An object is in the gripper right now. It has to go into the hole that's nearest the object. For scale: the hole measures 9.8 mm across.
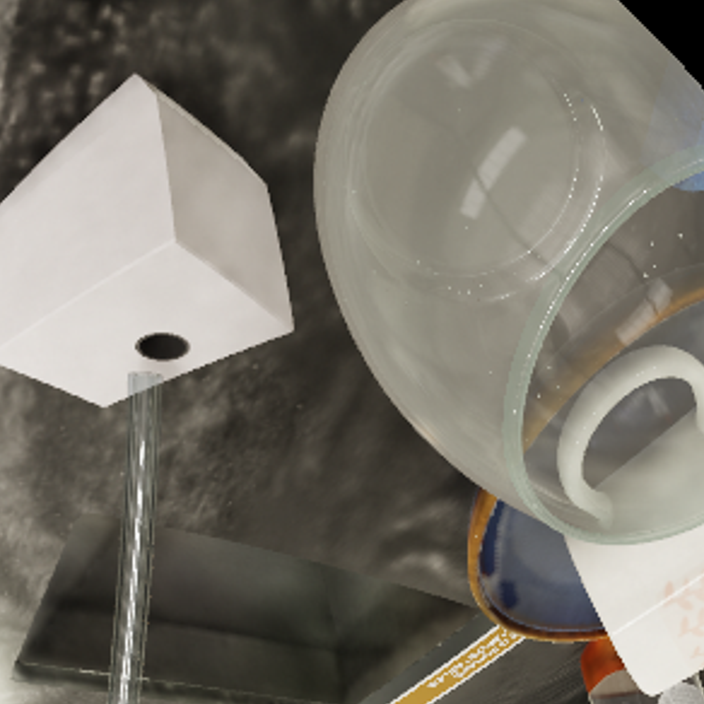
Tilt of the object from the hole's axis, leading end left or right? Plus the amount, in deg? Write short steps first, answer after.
Leading end at [145, 373]
50 mm back along its center line: [132, 598]
If it were straight, that would be at [145, 601]
The difference has a component of 15.0 px left
At about 4.75 px/mm, that's 15.0 / 4.75 = 3.2 mm
Its rear end leans asin(3.2 / 50) = 4° that way, so its leading end points right
Answer: right, 4 degrees

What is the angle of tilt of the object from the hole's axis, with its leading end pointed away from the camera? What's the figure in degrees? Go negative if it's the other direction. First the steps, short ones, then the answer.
If it were straight, the object would be seen about 60° from end-on
It's seen about 83° from end-on
Its rear end leans 83 - 60 = 23° away from the camera, so its leading end points toward the camera
Answer: -23

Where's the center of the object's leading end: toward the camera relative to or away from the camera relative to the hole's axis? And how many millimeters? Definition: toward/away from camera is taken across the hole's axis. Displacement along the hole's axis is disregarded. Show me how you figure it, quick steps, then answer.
Leading end at [145, 373], hole at [162, 347]
Gap along the axis ≈ 3.8 mm
Pushed straight in, it lands at [144, 359]
Its miss has a component of 11.9 px away from the camera
Scale that way ≈ 2.4 px/mm
Offset = 11.9 / 2.4 = 5.0 mm
Answer: away, 5.0 mm

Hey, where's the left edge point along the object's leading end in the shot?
[127, 372]

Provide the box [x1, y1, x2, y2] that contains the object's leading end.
[127, 371, 163, 376]

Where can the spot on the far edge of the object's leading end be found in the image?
[146, 375]

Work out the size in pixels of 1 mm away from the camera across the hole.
2.5
